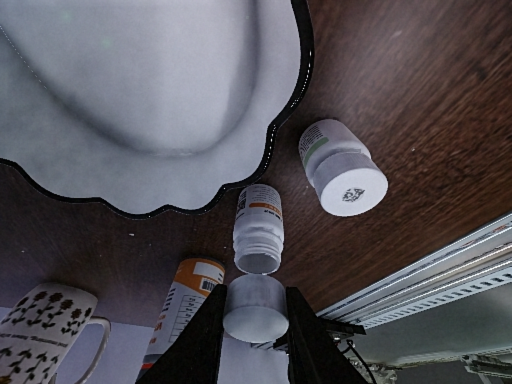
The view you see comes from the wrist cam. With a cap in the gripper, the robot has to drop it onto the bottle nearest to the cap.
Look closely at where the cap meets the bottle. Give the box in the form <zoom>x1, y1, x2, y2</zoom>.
<zoom>220, 220, 360, 360</zoom>
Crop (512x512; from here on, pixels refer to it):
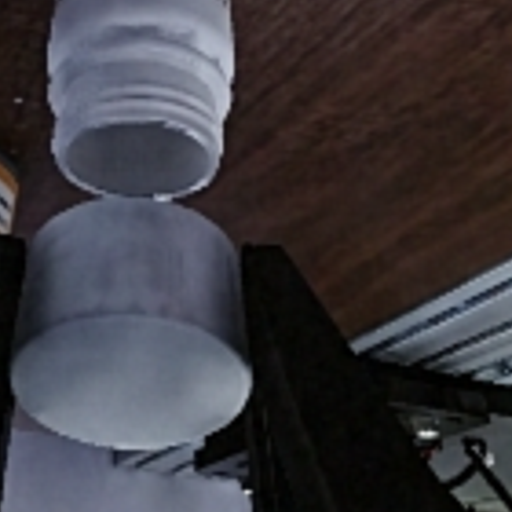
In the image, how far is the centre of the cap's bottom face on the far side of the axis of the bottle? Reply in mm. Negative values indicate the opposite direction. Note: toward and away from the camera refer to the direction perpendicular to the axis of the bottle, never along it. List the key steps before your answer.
Leading end at (132, 268), bottle at (136, 163)
Gap along the axis ≈ 13.8 mm
Pushed straight on, it lands at (136, 173)
Its miss has a component of 9.7 px away from the camera
Scale that way ≈ 3.27 px/mm
Offset = 9.7 / 3.27 = 3.0 mm
=> +3.0
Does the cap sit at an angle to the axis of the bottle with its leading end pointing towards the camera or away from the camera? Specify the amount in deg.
Away, 13°
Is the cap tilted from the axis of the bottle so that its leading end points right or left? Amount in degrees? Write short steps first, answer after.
Leading end at (132, 268)
10 mm back along its center line: (130, 344)
If it were straight, that would be at (130, 353)
The difference has a component of 0.0 px left
At about 7.91 px/mm, that's 0.0 / 7.91 = 0.0 mm
Its back end leans asin(0.0 / 10) = 0° that way
=> 0°
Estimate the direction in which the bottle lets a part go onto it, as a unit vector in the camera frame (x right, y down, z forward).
[0.04, -0.64, 0.77]
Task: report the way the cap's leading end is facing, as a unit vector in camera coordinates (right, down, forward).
[0.03, -0.44, 0.90]
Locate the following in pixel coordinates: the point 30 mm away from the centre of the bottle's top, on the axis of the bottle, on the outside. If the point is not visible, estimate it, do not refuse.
(129, 407)
